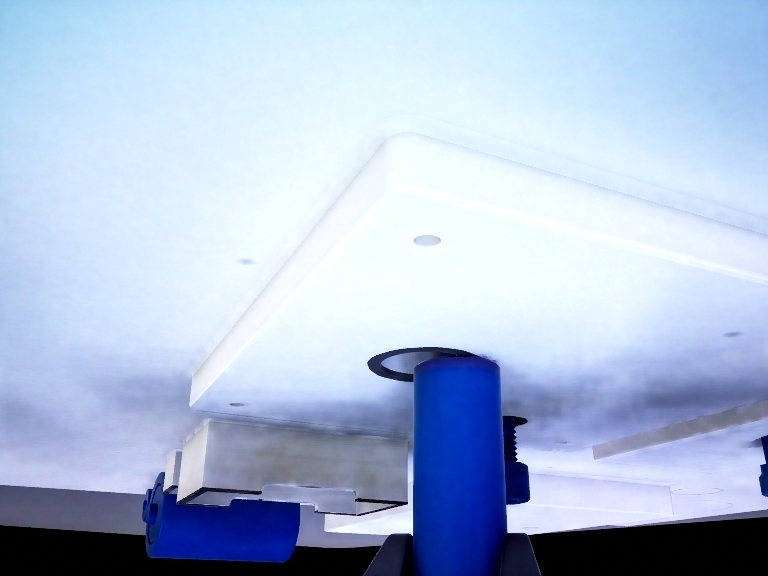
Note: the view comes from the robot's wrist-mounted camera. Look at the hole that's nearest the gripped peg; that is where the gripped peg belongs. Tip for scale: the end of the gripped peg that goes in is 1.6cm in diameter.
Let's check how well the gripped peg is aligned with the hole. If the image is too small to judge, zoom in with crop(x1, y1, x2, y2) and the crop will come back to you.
crop(320, 216, 680, 576)
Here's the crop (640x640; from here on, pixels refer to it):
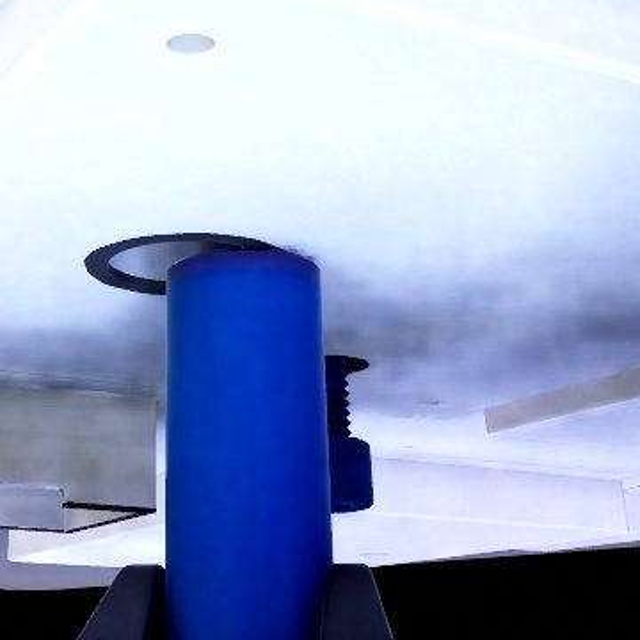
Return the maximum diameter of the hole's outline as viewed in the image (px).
163
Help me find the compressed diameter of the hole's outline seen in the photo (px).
49
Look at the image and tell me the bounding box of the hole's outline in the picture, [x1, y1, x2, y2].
[107, 241, 270, 289]
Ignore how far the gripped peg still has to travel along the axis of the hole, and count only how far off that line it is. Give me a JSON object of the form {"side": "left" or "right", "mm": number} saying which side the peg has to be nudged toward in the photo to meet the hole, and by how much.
{"side": "left", "mm": 6}
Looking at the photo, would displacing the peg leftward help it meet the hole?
Yes
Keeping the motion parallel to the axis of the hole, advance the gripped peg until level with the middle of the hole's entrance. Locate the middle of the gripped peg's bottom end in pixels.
(242, 266)
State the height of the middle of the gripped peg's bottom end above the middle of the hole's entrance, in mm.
0
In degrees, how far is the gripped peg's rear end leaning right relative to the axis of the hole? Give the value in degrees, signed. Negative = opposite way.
-0.2
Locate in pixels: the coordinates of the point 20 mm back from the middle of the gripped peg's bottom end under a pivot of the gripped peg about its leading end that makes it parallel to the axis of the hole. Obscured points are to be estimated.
(248, 465)
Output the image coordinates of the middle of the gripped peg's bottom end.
(242, 269)
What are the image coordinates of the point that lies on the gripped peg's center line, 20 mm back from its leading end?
(248, 465)
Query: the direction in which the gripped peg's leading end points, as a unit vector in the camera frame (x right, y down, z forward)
[0.01, -0.92, 0.40]
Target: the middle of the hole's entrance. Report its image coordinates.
(187, 266)
